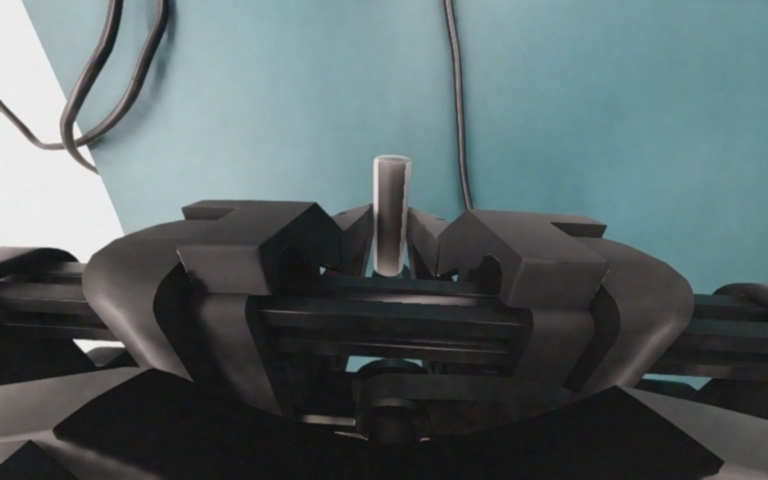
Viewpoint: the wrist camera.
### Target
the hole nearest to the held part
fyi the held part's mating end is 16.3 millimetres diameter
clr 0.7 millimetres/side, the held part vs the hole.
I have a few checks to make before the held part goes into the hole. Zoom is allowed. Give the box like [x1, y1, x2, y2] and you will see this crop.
[310, 170, 480, 340]
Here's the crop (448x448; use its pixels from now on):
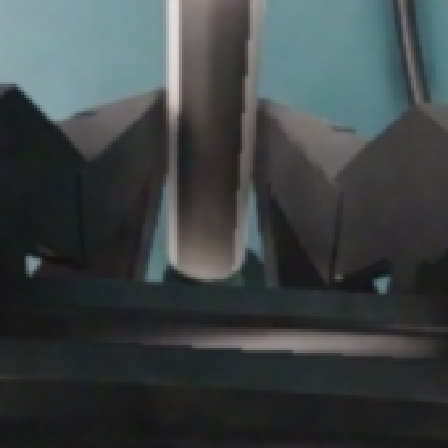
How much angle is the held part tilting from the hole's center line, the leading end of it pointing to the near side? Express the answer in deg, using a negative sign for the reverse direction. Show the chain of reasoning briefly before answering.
Leading end at [206, 259]
50 mm back along its center line: [218, 22]
If it were straight, that would be at [221, 49]
The difference has a component of 34.0 px to the far side
At about 3.05 px/mm, that's 34.0 / 3.05 = 11.1 mm
Its rear end leans asin(11.1 / 50) = 13° that way, so its leading end points to the near side
Answer: 13
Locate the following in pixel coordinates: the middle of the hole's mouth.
[203, 280]
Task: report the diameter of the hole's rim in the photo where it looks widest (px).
82
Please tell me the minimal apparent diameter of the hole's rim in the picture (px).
64
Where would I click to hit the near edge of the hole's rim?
[200, 315]
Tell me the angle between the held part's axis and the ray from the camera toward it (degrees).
53
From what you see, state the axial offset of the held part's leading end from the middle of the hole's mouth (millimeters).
6.9
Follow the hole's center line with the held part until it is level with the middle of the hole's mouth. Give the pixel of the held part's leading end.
[204, 279]
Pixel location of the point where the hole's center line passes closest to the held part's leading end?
[204, 260]
